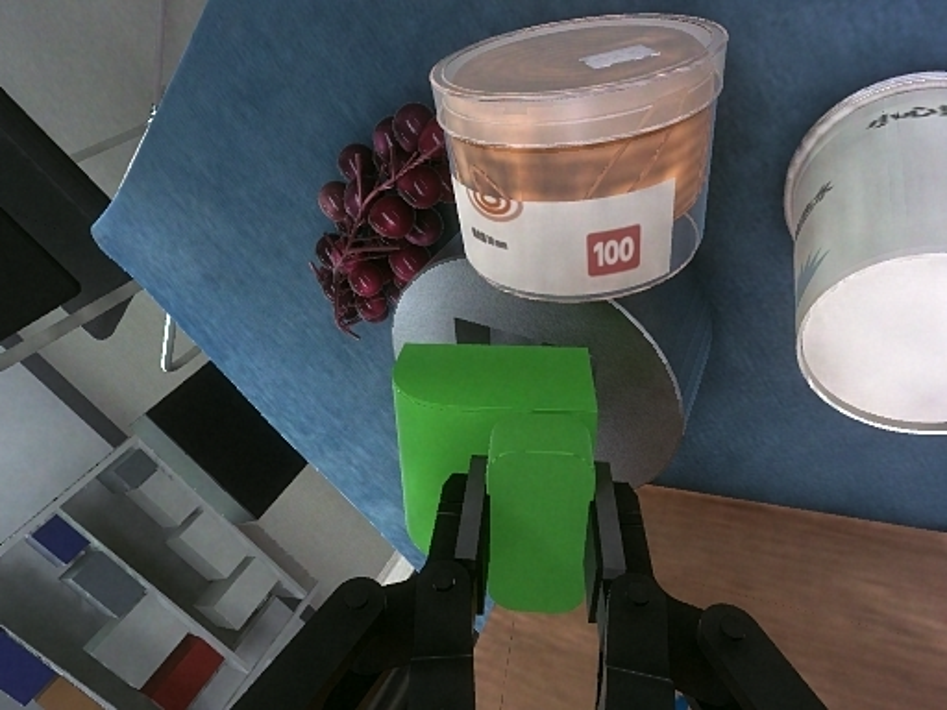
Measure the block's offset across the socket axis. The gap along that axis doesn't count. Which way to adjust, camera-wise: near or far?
Far.

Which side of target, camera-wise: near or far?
Near.

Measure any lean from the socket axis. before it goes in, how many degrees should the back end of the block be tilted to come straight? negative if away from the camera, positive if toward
-22.0°

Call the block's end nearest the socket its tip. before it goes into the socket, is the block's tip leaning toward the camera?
no

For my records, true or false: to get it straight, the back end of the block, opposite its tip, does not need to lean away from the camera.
False

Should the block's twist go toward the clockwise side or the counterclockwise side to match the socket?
clockwise

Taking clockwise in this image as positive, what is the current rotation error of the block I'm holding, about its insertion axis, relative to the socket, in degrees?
-2.4°

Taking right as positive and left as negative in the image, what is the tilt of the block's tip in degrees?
-14.3°

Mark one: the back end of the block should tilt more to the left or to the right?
left
